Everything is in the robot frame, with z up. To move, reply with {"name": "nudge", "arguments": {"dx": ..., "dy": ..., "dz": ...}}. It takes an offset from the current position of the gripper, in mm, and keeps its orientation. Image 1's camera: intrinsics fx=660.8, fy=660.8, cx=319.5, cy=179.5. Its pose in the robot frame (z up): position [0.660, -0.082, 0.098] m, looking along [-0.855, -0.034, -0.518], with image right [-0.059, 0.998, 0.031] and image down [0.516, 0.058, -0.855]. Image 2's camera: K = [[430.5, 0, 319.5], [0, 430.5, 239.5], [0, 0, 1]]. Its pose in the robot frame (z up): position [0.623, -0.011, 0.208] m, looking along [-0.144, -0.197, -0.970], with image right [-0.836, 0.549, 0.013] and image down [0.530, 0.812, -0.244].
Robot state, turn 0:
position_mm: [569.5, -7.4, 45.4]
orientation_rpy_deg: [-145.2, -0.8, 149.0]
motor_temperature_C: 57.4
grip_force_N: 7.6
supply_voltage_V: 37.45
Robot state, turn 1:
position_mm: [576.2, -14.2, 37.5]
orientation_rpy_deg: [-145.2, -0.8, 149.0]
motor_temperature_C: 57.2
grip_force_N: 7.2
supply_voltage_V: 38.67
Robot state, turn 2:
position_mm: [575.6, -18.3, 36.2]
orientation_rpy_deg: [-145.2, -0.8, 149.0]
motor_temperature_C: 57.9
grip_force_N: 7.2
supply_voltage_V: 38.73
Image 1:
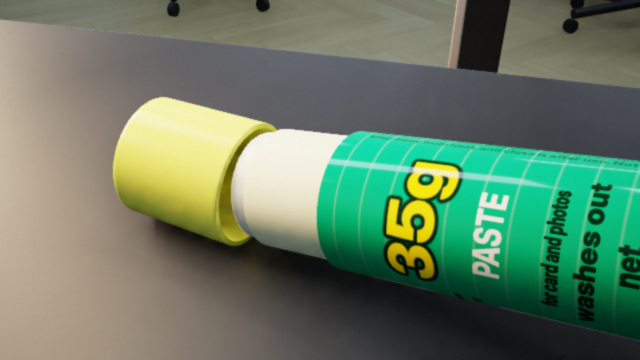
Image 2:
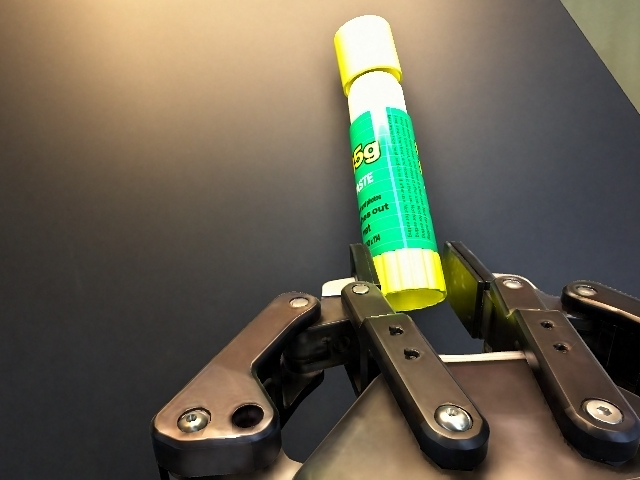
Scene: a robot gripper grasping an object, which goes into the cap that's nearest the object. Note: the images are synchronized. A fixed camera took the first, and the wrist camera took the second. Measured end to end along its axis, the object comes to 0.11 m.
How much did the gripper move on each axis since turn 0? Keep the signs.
[6.1, -10.9, -9.2]

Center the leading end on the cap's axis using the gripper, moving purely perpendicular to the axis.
{"name": "nudge", "arguments": {"dx": -0.4, "dy": 0.2, "dz": -1.5}}
